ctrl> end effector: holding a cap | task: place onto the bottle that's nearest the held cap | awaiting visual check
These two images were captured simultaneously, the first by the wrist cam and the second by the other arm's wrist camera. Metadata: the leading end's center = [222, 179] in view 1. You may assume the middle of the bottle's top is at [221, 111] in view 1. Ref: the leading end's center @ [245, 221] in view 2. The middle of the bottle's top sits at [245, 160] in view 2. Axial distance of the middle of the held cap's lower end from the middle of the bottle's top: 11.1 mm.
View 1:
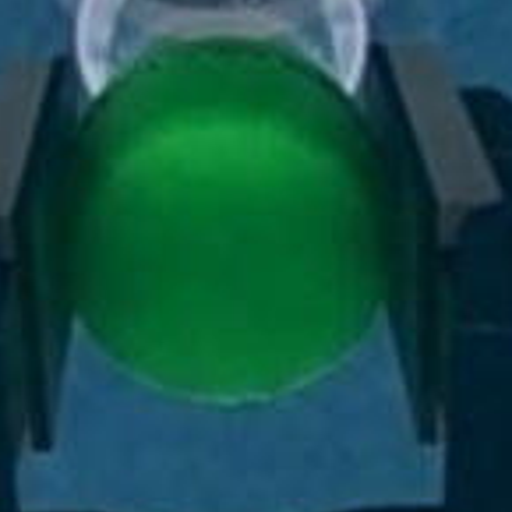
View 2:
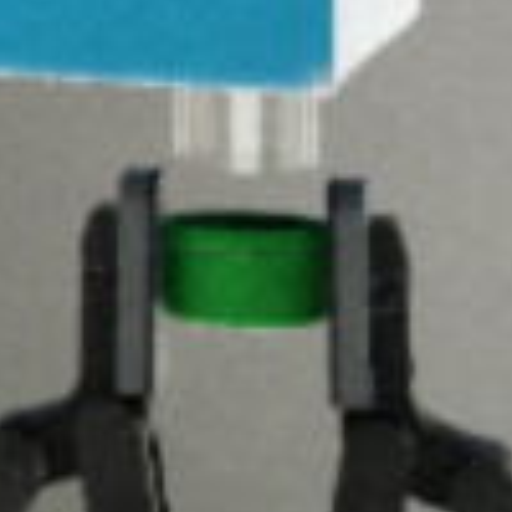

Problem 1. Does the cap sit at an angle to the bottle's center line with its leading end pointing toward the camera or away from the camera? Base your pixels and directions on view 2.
away
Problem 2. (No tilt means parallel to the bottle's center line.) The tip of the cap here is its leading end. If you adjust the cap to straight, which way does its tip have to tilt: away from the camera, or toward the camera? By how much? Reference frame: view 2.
Toward the camera, 4.4 degrees
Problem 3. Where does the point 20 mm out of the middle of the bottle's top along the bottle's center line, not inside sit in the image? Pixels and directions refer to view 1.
[222, 214]
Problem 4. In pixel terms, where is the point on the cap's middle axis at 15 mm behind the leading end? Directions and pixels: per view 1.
[226, 255]
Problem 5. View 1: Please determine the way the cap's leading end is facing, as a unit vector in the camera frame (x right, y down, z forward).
[0.03, -0.32, 0.95]
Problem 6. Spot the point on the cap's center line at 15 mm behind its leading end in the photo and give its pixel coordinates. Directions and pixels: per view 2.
[246, 307]
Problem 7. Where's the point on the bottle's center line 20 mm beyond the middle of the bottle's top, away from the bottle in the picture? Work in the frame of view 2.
[245, 273]
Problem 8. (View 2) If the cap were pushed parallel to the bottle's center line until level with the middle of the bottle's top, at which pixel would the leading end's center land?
[245, 158]
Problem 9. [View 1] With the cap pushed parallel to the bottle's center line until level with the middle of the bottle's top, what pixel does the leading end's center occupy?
[221, 125]
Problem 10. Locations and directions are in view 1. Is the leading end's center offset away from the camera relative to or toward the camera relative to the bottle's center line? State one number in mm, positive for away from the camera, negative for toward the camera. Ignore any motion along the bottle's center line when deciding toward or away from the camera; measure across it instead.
1.6
